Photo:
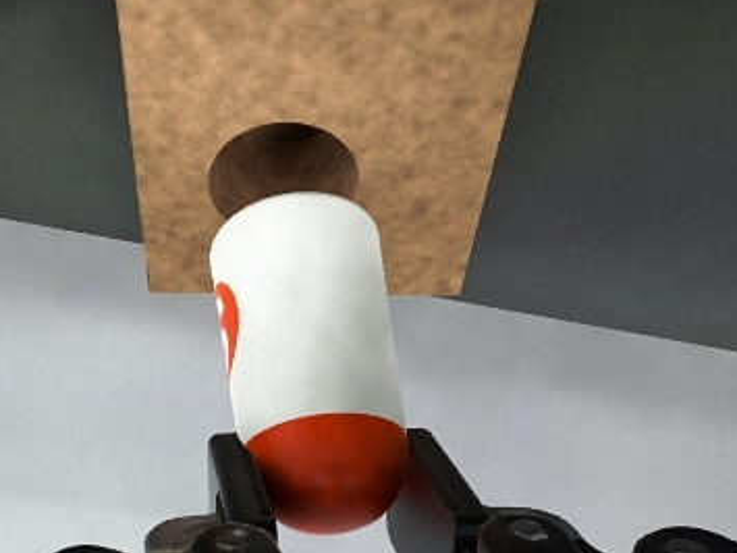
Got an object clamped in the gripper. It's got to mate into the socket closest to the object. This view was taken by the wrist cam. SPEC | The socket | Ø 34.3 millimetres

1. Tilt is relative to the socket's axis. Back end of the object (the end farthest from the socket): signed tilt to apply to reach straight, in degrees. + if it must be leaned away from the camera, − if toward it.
-9.1°
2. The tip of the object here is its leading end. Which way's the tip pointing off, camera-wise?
Toward the camera.
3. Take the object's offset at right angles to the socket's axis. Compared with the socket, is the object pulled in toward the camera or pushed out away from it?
Pulled in
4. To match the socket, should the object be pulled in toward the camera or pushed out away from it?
Pushed out
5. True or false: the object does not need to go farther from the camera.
False
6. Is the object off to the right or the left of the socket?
It's off to the right.
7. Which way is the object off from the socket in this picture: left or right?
right
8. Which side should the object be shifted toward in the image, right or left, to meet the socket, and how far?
Left, 1.8 mm
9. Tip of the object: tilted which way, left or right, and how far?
5.9° to the left
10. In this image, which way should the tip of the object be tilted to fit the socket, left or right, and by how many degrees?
Right, 5.9 degrees
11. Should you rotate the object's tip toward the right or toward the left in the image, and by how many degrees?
Toward the right, 5.9°
